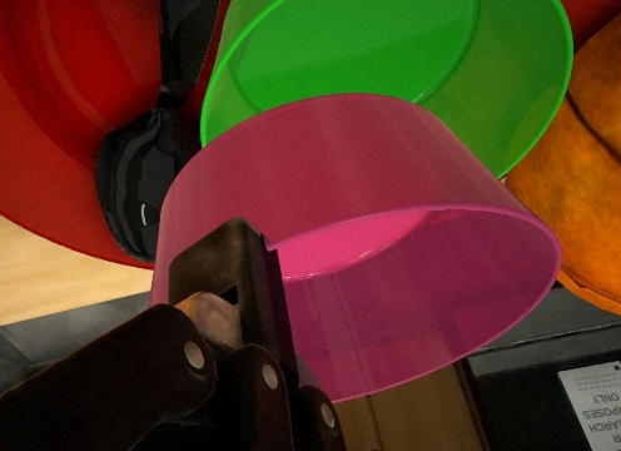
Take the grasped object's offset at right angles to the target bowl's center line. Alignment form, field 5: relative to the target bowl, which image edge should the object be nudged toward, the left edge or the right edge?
Right edge
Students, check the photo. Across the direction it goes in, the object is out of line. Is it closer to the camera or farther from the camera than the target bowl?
Farther
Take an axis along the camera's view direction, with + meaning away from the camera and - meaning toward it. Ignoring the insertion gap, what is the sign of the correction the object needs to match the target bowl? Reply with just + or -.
-
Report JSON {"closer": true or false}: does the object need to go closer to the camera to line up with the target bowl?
{"closer": true}
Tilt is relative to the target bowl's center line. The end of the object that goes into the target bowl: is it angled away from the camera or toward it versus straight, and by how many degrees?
Toward the camera, 5°
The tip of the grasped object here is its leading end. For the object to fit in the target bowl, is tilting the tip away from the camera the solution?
Yes
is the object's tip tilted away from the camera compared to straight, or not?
no
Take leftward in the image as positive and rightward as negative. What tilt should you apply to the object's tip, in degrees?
-3°
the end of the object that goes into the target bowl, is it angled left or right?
left
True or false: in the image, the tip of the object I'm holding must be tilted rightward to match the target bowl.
True
